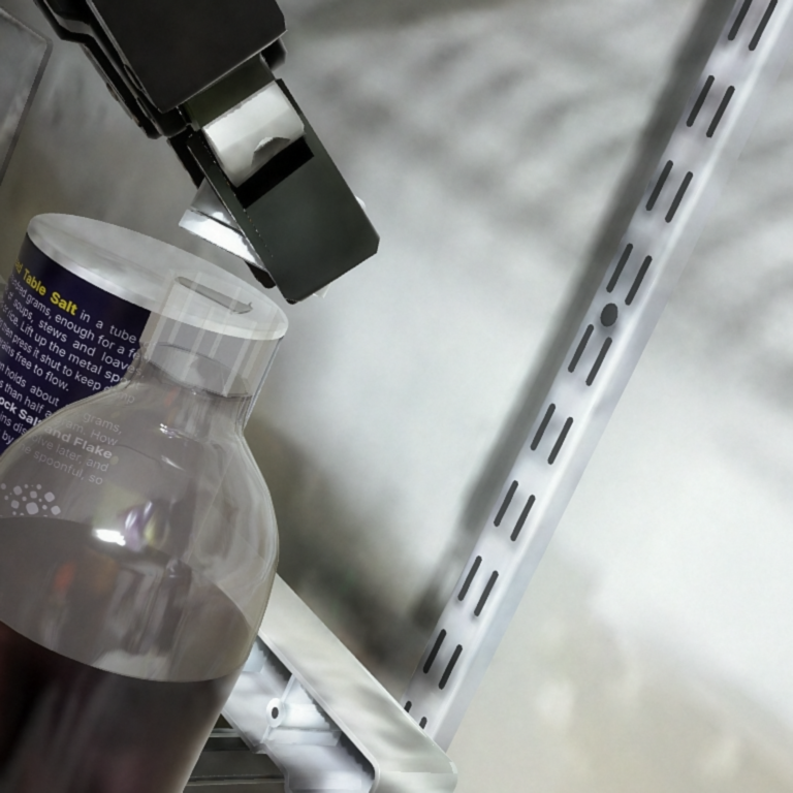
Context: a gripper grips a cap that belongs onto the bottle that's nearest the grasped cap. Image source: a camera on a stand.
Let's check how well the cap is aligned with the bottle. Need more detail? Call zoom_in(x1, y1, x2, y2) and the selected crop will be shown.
zoom_in(100, 180, 370, 450)
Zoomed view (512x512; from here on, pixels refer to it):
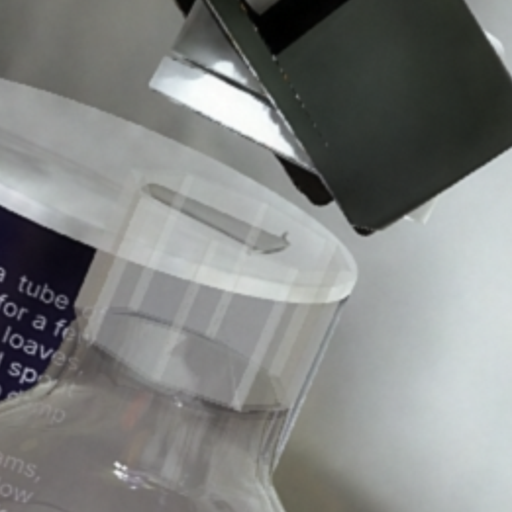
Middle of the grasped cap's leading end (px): (286, 158)
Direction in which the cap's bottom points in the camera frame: [-0.45, 0.89, 0.02]
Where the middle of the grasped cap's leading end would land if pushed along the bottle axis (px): (241, 263)

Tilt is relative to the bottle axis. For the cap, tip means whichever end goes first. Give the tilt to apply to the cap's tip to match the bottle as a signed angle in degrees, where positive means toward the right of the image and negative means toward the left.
+4°

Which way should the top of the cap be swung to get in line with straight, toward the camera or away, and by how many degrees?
Toward the camera, 14°

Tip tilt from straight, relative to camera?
14° toward the camera.

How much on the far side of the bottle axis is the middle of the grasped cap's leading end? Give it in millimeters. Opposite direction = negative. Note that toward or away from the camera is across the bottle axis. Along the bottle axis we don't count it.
-17.3
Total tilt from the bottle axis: 14°
